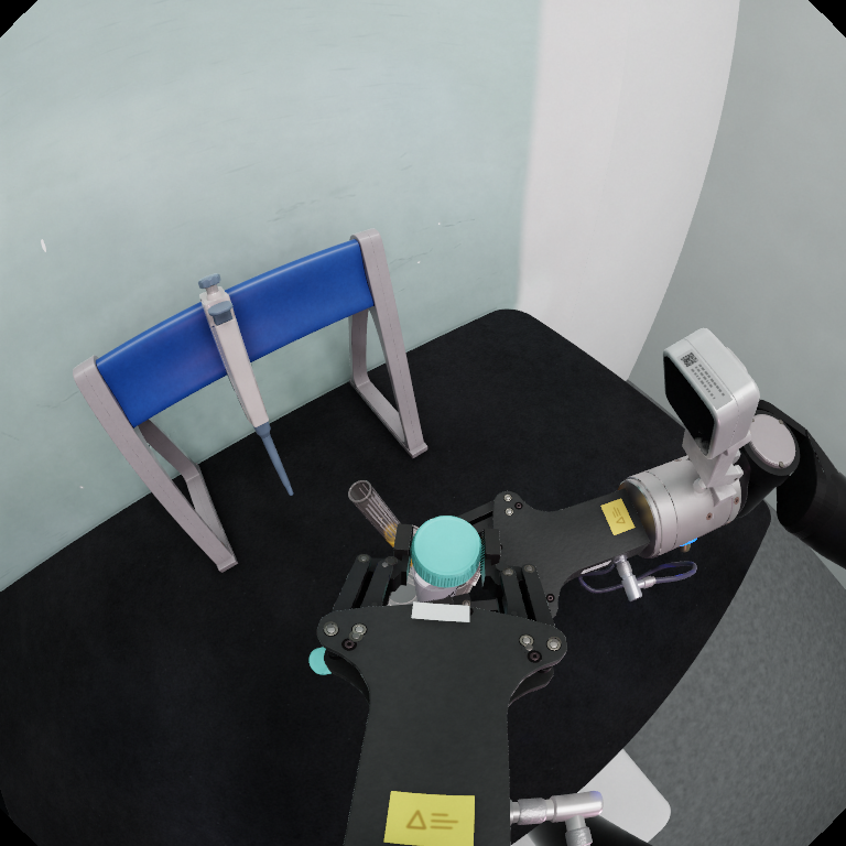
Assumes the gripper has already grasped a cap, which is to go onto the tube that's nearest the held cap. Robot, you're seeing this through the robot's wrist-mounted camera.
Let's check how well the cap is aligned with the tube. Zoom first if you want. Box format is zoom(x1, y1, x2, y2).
zoom(360, 490, 500, 630)
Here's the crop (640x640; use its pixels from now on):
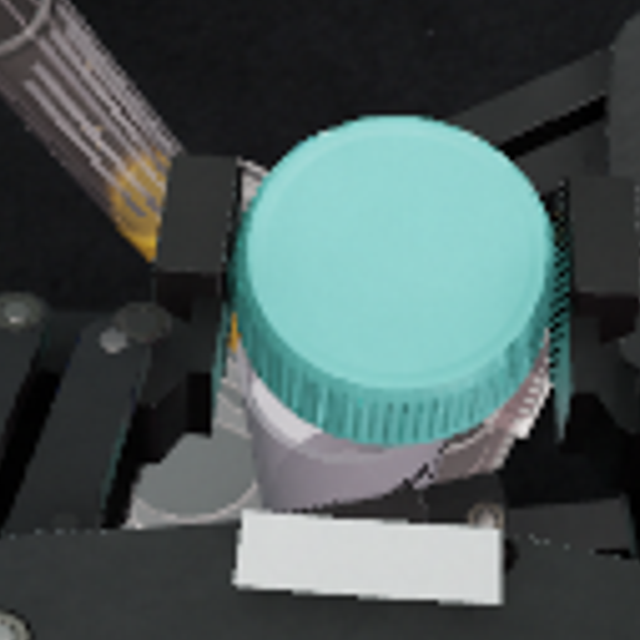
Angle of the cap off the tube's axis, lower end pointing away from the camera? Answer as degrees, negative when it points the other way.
-2.6
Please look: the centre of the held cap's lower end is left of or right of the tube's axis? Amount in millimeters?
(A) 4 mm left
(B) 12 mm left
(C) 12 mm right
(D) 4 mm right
D
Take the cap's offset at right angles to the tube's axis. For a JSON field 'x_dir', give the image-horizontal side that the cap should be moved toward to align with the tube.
left
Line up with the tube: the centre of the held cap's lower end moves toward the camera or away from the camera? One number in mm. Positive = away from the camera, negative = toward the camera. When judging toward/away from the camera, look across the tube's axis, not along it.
2
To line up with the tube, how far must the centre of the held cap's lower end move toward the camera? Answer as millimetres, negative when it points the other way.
-2
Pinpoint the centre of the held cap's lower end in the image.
(391, 300)
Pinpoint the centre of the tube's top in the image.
(350, 355)
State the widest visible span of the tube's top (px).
228 px
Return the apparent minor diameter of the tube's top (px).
211 px
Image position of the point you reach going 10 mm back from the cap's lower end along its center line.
(396, 264)
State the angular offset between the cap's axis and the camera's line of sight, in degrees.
22.3°
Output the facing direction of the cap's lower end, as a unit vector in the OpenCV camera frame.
[0.00, 0.66, 0.75]
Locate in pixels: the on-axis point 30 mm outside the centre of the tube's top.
(356, 272)
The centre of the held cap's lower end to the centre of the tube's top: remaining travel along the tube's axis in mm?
27 mm
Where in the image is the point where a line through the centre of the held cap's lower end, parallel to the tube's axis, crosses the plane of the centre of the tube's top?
(382, 372)
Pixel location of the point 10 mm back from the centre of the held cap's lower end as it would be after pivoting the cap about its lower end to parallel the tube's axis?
(395, 268)
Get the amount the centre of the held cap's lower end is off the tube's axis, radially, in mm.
4 mm
